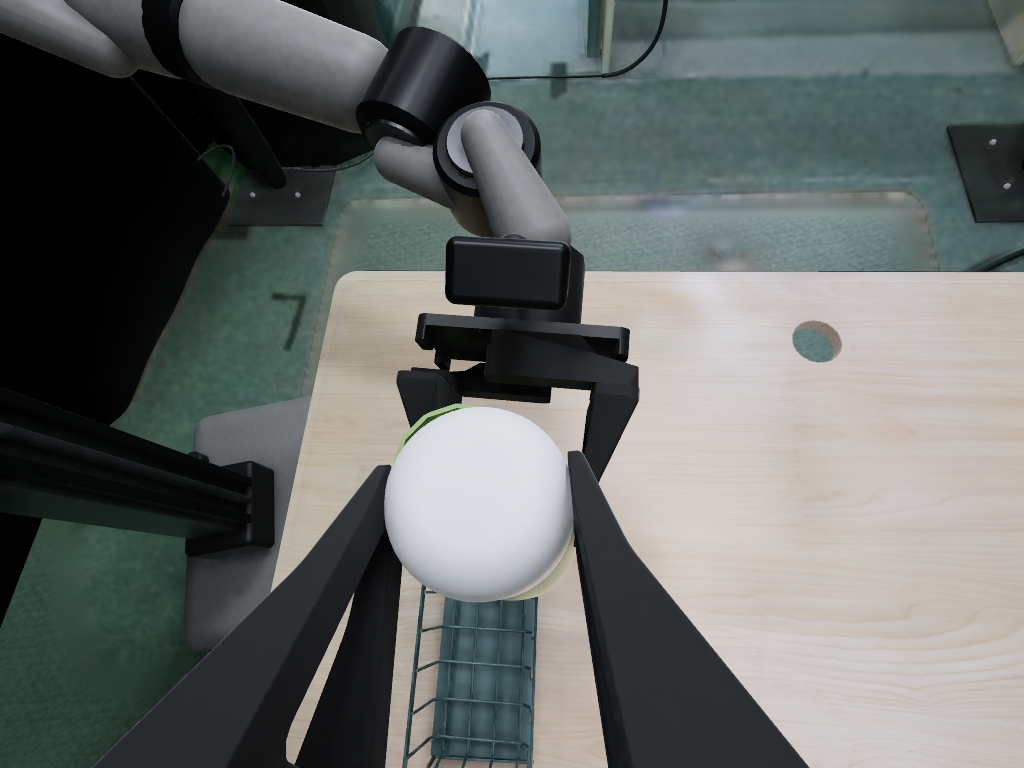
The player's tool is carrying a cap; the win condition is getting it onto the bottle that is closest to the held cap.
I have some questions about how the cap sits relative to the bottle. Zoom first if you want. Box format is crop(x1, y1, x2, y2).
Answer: crop(310, 378, 700, 768)
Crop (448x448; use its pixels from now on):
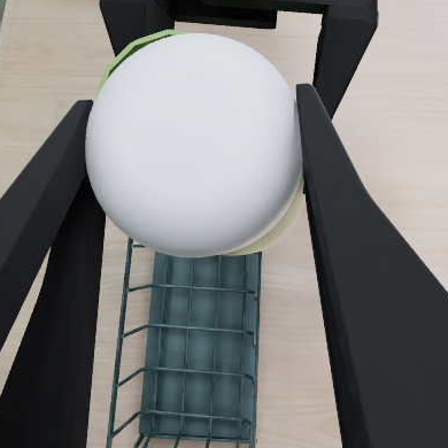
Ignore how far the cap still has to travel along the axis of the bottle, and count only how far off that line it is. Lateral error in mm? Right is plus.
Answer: 10.3 mm
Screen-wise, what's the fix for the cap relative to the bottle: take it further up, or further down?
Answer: Take it further up on the screen.
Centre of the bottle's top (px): [169, 101]
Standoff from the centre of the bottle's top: 5.1 mm
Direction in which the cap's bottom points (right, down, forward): [0.09, 0.35, 0.93]
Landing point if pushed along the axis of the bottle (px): [210, 155]
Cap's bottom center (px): [207, 152]
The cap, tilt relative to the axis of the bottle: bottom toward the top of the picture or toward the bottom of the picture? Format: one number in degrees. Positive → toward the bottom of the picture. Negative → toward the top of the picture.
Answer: -1
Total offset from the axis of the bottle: 16.5 mm
